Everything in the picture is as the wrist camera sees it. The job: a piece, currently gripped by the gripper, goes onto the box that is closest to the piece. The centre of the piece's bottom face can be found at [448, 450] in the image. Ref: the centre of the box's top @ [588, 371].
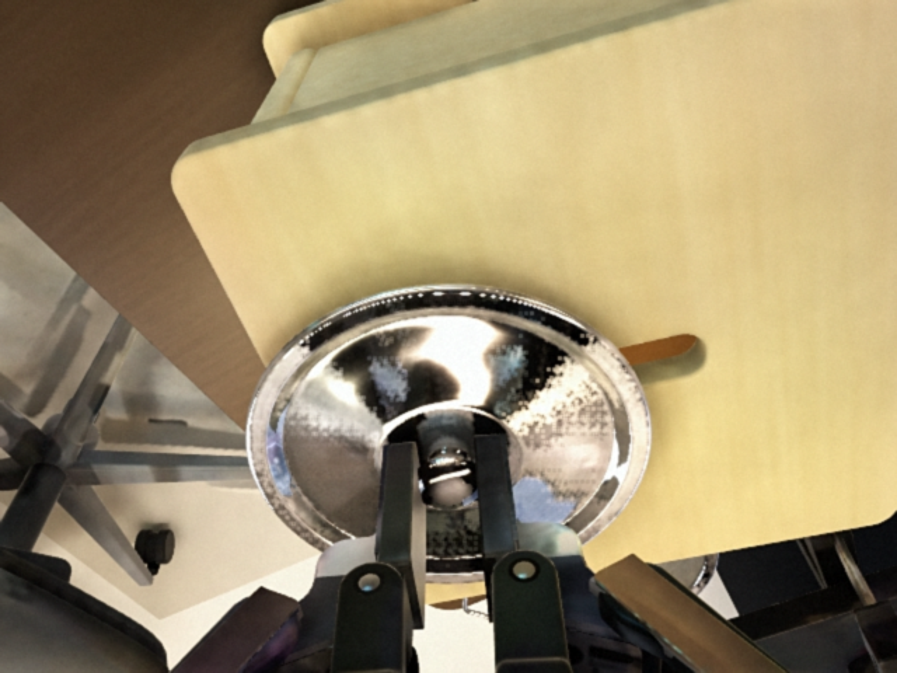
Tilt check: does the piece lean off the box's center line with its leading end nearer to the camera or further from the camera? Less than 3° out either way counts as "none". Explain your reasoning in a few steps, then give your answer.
Leading end at [448, 450]
10 mm back along its center line: [449, 480]
If it were straight, that would be at [448, 480]
The difference has a component of 0.5 px further from the camera
At about 3.1 px/mm, that's 0.5 / 3.1 = 0.2 mm
Its back end leans asin(0.2 / 10) = 1° that way, so its leading end points nearer to the camera
So: none
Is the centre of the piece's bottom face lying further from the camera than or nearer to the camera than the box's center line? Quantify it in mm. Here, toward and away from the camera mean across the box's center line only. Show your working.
Leading end at [448, 450], box at [588, 371]
Gap along the axis ≈ 7.5 mm
Pushed straight on, it lands at [448, 430]
Its miss has a component of 43.2 px further from the camera
Scale that way ≈ 3.15 px/mm
Offset = 43.2 / 3.15 = 13.7 mm
So: 13.7 mm further
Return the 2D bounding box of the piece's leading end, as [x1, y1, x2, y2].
[246, 281, 650, 576]
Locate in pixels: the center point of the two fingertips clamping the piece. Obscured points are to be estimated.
[449, 472]
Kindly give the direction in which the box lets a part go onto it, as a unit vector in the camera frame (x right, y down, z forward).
[0.00, -0.57, 0.82]
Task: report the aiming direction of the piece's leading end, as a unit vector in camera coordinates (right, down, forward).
[-0.01, -0.58, 0.81]
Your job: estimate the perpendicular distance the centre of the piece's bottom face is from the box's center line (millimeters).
37.9
